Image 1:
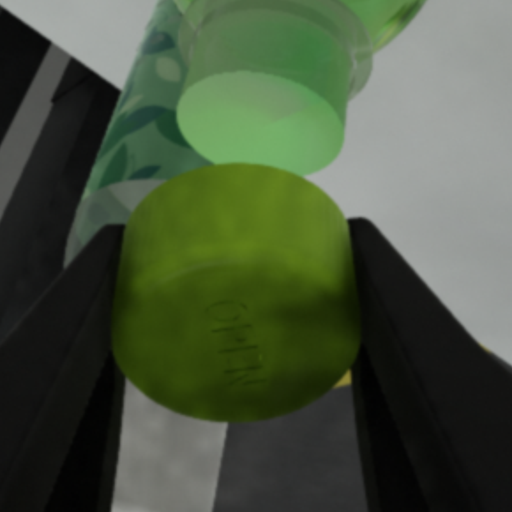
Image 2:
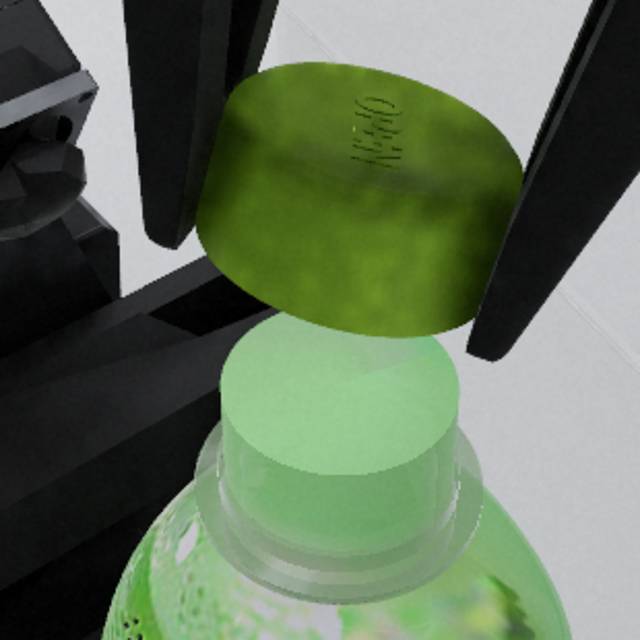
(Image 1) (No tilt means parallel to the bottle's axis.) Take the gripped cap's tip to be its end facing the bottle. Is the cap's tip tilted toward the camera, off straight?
No.
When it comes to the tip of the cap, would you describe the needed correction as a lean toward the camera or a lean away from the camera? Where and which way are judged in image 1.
Toward
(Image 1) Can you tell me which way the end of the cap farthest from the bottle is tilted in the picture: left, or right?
Right
